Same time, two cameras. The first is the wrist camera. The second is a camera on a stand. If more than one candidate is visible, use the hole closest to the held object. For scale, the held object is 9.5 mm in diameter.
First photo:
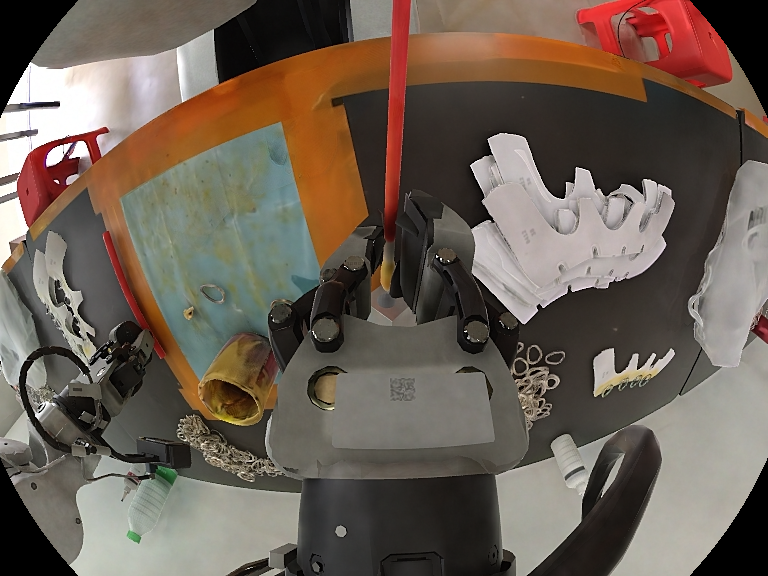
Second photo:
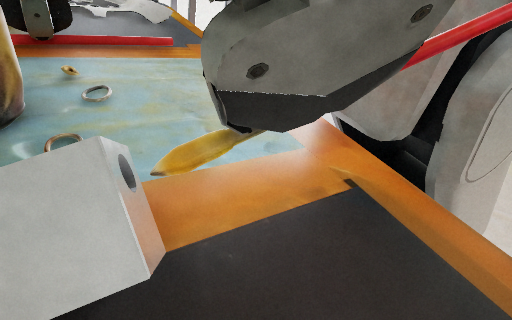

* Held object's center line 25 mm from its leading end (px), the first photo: (388, 267)
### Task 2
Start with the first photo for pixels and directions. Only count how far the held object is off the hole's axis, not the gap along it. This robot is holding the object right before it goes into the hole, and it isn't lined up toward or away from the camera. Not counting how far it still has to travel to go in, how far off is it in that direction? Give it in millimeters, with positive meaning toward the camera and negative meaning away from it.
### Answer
-3.4 mm
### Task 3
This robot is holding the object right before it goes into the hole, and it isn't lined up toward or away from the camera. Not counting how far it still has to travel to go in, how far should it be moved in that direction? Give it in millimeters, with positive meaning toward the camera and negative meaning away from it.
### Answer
+3.4 mm
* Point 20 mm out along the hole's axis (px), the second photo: (186, 152)
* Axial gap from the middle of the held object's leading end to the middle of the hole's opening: 5.8 mm
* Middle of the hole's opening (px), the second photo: (127, 173)
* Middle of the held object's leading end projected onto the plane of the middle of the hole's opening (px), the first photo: (386, 296)
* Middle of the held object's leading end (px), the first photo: (387, 291)
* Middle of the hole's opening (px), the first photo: (386, 300)
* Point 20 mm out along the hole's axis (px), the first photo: (387, 280)
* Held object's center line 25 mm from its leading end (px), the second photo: (217, 144)
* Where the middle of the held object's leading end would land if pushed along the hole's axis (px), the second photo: (132, 180)
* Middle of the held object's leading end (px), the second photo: (149, 174)
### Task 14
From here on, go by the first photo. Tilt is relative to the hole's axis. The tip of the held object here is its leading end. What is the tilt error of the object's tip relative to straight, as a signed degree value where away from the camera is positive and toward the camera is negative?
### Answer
+6°
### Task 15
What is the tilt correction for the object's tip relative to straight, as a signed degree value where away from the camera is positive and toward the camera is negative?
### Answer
-6°
